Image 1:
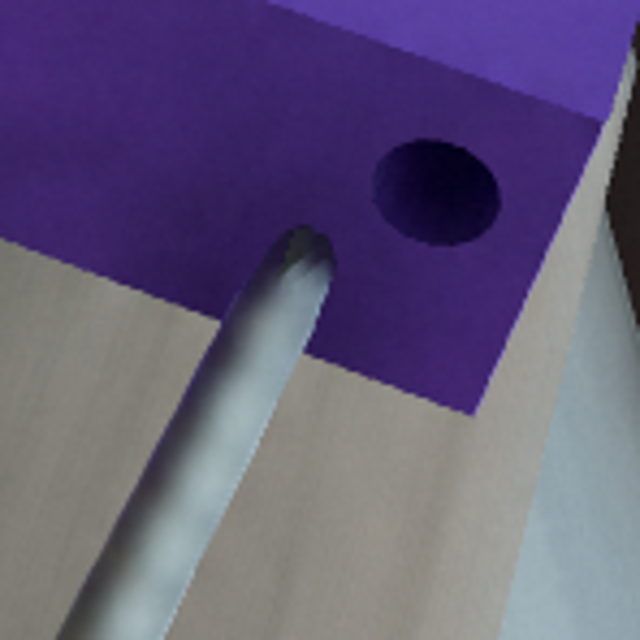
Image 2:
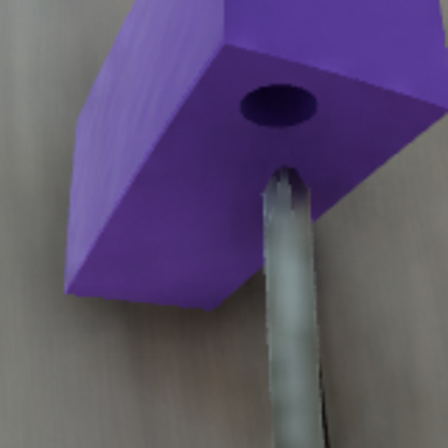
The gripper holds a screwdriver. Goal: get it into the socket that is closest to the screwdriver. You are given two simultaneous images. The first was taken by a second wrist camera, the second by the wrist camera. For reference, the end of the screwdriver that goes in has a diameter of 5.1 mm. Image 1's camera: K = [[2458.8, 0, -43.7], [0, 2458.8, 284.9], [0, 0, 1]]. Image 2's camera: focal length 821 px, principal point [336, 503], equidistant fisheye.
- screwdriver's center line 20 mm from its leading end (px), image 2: [292, 337]
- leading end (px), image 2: [285, 167]
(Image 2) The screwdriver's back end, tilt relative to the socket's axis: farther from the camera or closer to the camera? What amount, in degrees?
4° farther
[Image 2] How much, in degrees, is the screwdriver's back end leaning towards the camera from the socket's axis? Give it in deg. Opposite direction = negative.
-4
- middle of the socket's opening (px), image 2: [278, 106]
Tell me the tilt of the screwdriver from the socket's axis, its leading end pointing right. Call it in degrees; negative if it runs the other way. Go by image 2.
-1
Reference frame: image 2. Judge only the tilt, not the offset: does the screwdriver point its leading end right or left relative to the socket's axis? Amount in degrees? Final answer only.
1° left
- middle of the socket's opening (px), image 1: [435, 193]
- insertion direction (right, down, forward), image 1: [0.35, -0.60, 0.72]
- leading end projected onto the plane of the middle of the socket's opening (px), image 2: [284, 141]
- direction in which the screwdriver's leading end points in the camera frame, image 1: [0.41, -0.61, 0.68]
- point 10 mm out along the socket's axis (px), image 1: [400, 288]
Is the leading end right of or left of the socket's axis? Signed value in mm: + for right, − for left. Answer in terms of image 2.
0.5
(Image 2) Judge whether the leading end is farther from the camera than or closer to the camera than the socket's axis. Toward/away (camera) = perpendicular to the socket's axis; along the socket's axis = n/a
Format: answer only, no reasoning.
farther
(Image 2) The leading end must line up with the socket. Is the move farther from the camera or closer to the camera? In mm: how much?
7.2 mm closer
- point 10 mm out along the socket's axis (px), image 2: [280, 186]
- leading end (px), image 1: [314, 234]
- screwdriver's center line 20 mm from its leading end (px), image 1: [208, 439]
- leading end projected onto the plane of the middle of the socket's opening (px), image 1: [327, 203]
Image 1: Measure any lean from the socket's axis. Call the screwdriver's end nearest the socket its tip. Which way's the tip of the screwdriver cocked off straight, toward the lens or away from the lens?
Toward
